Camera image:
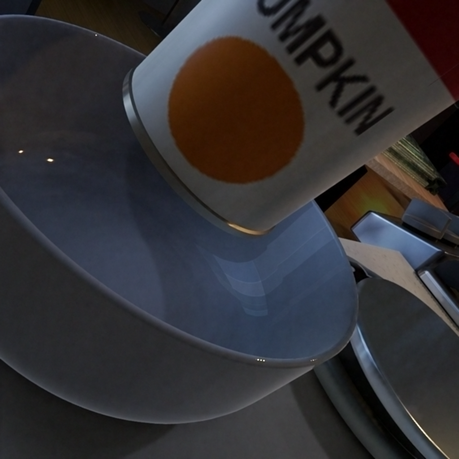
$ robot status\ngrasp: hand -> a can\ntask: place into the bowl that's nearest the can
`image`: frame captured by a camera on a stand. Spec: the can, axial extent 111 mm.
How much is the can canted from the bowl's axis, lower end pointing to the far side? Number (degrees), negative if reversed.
2
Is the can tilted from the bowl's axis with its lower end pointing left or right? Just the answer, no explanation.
Left
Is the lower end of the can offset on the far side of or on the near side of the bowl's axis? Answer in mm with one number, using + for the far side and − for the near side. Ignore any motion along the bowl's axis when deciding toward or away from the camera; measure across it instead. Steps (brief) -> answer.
Lower end at (205, 150), bowl at (189, 167)
Gap along the axis ≈ 12.7 mm
Pushed straight in, it lands at (186, 174)
Its miss has a component of 8.0 px to the near side
Scale that way ≈ 1.07 px/mm
Offset = 8.0 / 1.07 = 7.5 mm
Answer: -7.5
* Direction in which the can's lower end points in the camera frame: [-0.73, 0.52, 0.45]
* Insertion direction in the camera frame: [-0.60, 0.66, 0.45]
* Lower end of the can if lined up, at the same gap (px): (208, 143)
